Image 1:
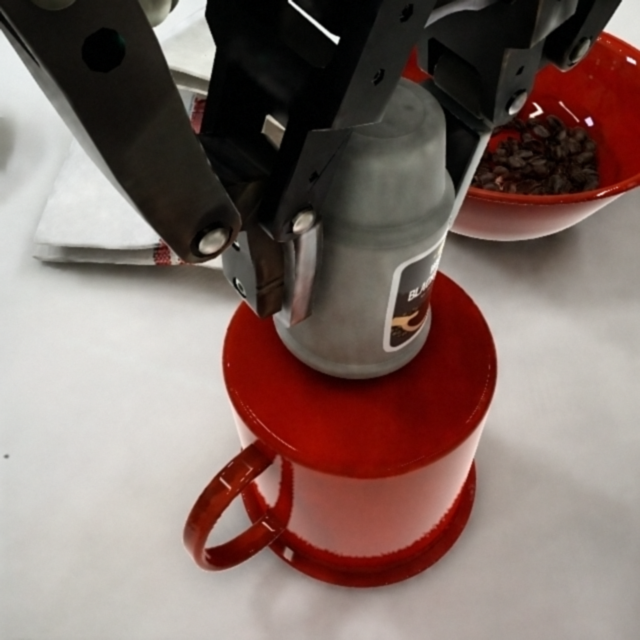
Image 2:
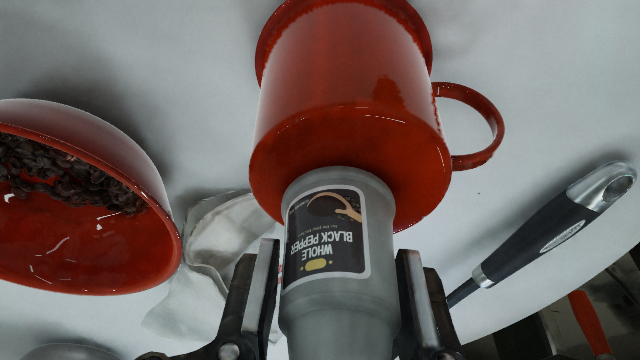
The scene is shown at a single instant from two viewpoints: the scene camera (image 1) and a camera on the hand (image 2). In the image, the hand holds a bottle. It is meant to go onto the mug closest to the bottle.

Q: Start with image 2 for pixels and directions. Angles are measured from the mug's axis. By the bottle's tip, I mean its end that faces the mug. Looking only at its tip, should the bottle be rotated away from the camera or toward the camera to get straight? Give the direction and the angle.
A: Toward the camera, 4°

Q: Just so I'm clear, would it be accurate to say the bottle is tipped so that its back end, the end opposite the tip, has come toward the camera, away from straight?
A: Yes

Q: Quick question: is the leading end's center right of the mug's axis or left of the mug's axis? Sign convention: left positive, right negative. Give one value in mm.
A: 4.3

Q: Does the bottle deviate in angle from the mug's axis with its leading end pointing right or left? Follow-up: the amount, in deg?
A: left, 1°

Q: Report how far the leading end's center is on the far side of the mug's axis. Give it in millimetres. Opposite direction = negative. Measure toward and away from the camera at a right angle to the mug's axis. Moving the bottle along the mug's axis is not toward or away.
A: 7.8

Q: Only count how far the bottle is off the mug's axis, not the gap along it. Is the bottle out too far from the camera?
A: Yes
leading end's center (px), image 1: [350, 313]
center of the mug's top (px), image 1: [360, 342]
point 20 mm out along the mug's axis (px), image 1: [363, 297]
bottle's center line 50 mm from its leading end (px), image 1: [366, 184]
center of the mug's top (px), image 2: [348, 188]
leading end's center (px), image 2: [337, 206]
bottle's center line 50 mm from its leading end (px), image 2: [339, 325]
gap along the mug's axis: 2.8 mm
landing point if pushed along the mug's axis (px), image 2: [337, 201]
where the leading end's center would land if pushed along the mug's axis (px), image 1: [350, 319]
